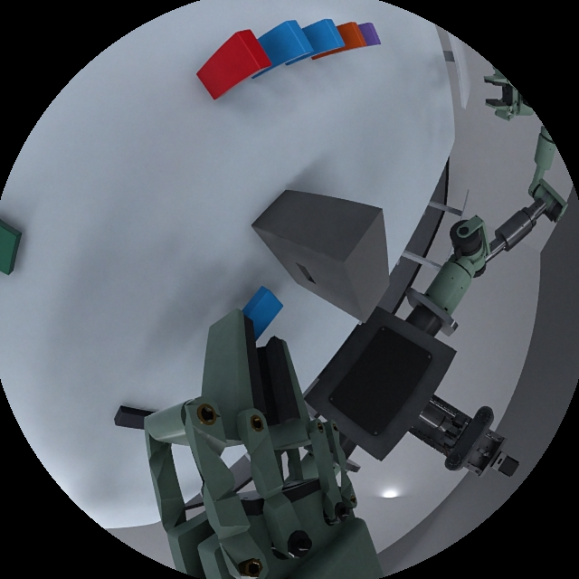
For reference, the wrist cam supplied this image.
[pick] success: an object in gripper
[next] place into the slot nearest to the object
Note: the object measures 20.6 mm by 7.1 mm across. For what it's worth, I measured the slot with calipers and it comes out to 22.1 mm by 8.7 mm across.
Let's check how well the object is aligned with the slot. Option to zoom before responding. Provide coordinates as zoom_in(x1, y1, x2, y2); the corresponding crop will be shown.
zoom_in(230, 230, 350, 350)
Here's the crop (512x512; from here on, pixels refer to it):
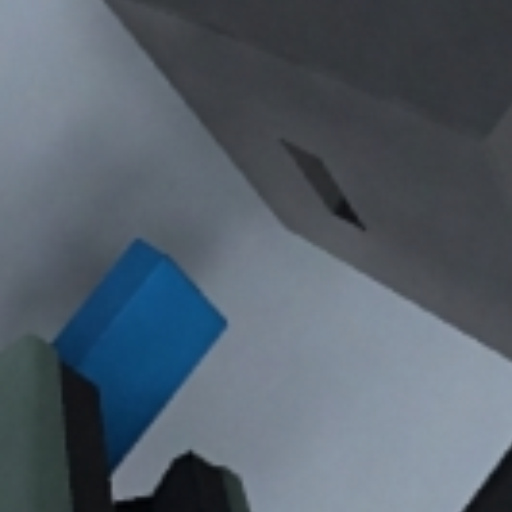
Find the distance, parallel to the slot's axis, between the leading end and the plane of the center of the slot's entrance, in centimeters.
2.5 cm
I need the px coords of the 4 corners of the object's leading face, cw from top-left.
[136, 234], [169, 254], [231, 324], [199, 304]
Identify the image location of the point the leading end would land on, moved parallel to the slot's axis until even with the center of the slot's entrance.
[294, 146]
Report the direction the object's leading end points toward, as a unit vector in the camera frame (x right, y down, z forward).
[0.60, -0.77, 0.21]
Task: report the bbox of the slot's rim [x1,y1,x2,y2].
[277, 136, 368, 233]
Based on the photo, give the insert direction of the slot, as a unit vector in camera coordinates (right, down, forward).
[0.62, -0.77, 0.14]
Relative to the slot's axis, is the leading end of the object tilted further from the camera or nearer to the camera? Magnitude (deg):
4 degrees further
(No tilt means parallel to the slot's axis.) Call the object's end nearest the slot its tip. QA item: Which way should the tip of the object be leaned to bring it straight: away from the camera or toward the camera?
The tip should be leaned 4° toward the camera.
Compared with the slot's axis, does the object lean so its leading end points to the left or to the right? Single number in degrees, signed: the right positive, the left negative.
0
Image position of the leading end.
[185, 281]
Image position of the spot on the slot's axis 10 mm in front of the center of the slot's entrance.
[285, 236]
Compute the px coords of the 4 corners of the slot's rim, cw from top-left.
[277, 136], [318, 157], [368, 233], [330, 212]
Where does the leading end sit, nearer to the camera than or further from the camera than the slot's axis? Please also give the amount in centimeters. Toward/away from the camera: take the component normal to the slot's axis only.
Can't tell exactly from this view: somewhere between 1.4 cm nearer and 0.3 cm nearer. A closer look or another angle would help.
